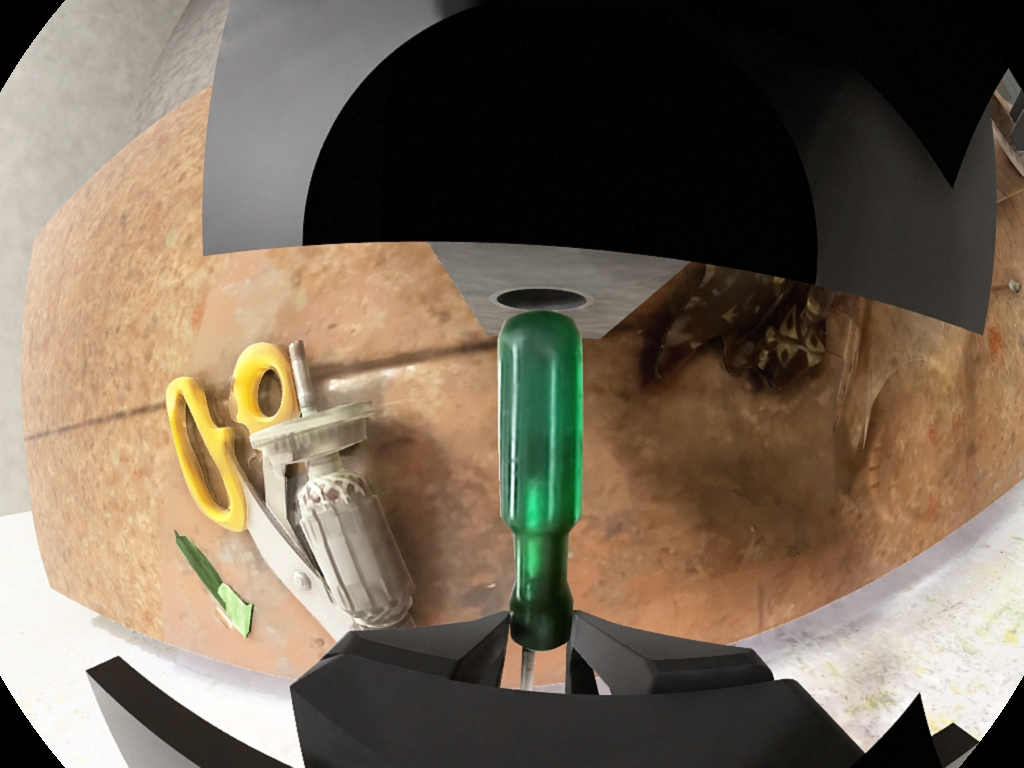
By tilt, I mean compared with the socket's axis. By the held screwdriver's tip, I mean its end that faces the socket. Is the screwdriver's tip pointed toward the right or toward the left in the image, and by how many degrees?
Toward the left, 2°

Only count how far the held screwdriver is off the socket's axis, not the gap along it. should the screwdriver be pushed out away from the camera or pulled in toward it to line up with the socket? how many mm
pushed out away from the camera, 2.7 mm
